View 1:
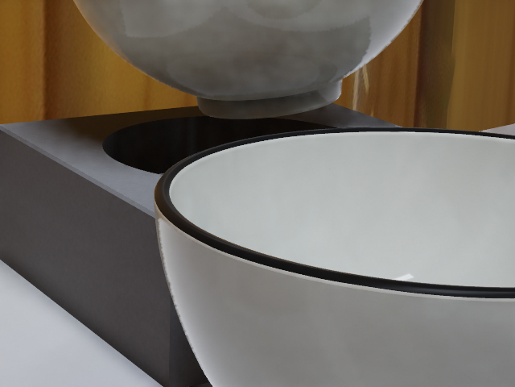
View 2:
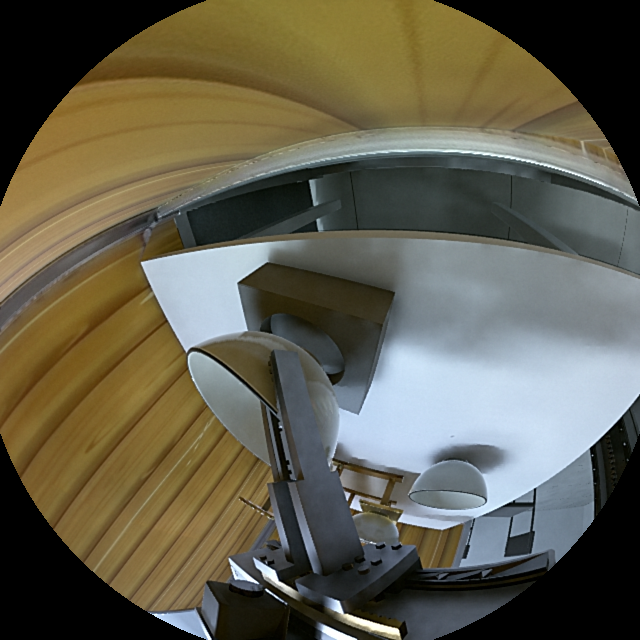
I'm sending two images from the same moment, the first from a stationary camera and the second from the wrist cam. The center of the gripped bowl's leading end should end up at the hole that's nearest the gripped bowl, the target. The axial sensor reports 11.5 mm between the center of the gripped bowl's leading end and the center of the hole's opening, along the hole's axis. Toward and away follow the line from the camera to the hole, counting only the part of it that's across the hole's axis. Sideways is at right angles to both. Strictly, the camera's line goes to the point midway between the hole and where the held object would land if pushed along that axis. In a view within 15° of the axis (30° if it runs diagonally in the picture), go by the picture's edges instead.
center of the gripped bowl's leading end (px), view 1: (270, 102)
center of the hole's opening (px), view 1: (242, 146)
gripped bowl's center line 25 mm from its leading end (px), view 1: (260, 15)
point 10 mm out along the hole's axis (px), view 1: (243, 111)
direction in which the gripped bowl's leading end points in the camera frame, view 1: [0.11, 0.96, 0.27]
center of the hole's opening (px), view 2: (299, 354)
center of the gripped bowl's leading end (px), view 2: (303, 367)
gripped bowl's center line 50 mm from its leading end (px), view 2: (258, 411)
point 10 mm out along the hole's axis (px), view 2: (292, 362)
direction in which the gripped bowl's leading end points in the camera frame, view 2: [0.54, -0.47, 0.70]
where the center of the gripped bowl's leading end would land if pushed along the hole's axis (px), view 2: (310, 357)
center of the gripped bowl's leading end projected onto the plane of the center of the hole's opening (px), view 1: (268, 141)
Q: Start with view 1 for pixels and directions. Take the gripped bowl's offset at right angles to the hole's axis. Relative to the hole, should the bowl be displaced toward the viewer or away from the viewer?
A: Toward the viewer
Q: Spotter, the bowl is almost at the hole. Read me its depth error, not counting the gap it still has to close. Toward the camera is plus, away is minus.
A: -7 mm
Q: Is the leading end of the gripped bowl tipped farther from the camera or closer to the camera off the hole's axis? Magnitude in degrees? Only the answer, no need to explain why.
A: 0°
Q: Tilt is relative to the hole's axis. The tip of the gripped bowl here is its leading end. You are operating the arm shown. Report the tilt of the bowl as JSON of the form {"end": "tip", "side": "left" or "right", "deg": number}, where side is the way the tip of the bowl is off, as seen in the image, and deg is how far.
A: {"end": "tip", "side": "right", "deg": 8}
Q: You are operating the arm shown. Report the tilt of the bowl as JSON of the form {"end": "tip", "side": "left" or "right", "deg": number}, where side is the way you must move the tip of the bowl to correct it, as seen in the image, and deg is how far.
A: {"end": "tip", "side": "left", "deg": 8}
